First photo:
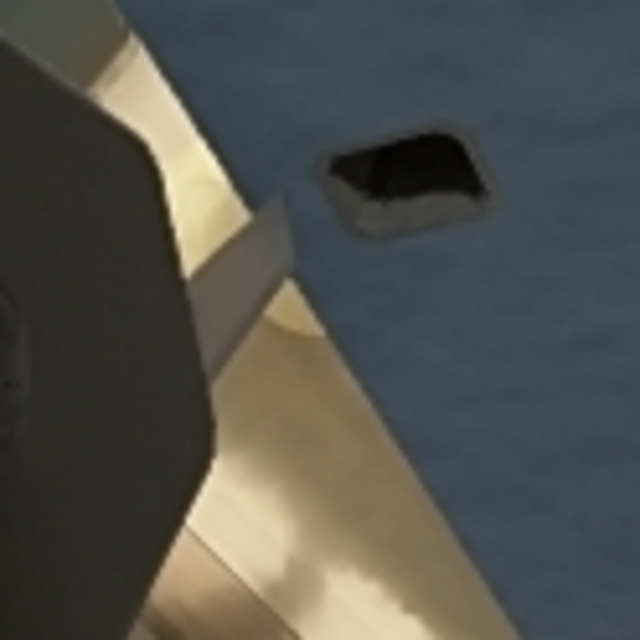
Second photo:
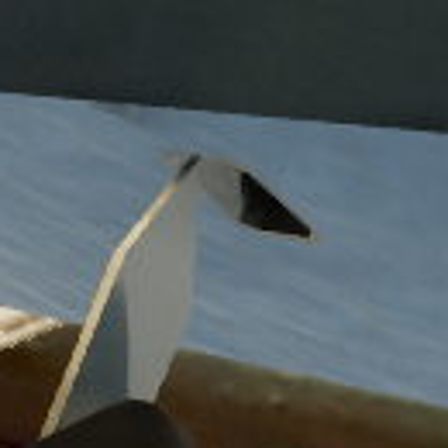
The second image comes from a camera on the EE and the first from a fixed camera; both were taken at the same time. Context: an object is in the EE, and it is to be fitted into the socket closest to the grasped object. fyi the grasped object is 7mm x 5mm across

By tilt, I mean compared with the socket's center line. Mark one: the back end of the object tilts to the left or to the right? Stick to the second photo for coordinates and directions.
right

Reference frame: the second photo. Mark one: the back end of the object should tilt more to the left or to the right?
left

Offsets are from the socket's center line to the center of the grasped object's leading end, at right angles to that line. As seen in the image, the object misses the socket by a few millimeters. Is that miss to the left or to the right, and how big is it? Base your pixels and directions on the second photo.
To the left, 3 mm

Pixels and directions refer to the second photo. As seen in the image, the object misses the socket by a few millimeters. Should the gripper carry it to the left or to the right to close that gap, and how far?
To the right, 3 mm

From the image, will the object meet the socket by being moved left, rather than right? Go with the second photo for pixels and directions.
No

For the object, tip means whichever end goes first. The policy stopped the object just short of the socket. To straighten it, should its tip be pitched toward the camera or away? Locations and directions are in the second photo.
Its tip should be pitched toward the camera.

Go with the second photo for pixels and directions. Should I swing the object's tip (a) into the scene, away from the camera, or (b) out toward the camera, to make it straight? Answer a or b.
b

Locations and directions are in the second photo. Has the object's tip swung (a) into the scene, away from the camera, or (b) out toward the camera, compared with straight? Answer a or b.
a

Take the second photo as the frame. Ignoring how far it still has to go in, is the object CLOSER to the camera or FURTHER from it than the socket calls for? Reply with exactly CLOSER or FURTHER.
CLOSER

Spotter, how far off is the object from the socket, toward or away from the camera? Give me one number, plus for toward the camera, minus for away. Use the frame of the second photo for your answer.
+6 mm
